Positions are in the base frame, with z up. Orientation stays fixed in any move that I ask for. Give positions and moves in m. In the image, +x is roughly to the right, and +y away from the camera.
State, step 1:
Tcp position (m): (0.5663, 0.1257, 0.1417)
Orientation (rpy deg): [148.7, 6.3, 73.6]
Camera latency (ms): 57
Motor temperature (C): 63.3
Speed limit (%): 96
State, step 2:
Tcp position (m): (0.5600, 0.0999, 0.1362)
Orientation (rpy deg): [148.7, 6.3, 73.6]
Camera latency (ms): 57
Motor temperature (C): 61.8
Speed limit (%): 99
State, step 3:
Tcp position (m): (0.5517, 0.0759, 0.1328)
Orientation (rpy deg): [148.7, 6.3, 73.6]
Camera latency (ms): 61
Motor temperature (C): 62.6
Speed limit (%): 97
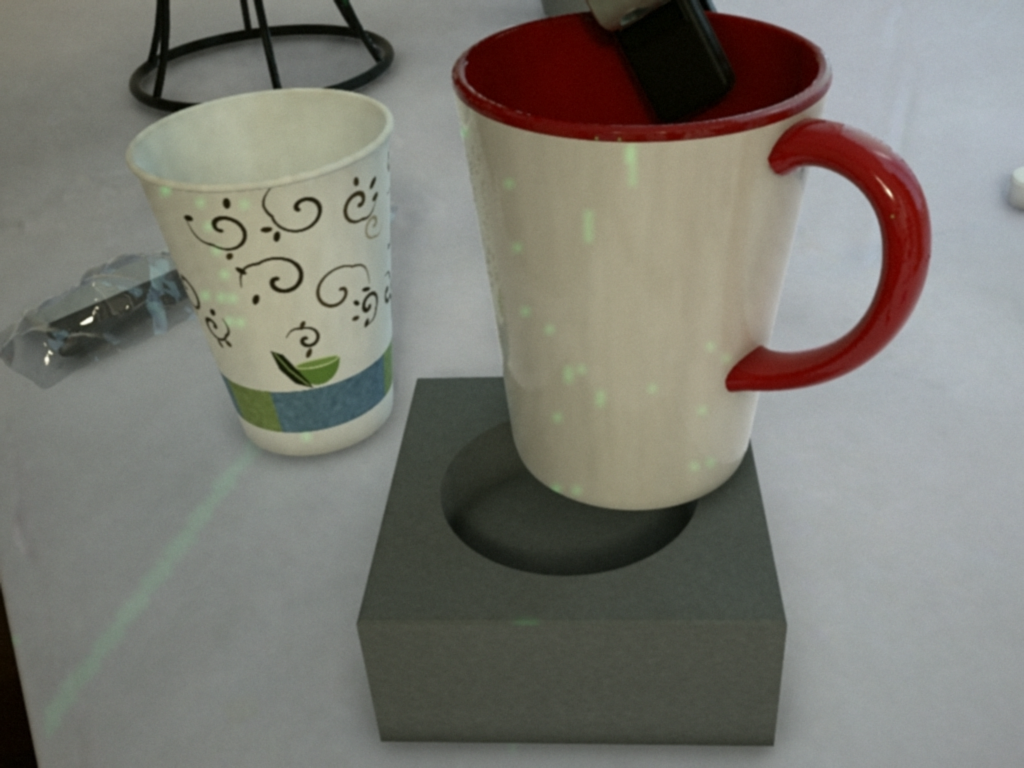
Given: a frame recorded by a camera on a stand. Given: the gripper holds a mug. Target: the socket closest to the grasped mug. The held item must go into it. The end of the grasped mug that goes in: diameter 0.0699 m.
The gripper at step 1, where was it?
(0.5663, 0.1257, 0.1417)
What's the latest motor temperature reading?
62.6 C
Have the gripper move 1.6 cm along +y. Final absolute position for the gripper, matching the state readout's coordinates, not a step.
(0.5517, 0.0919, 0.1328)
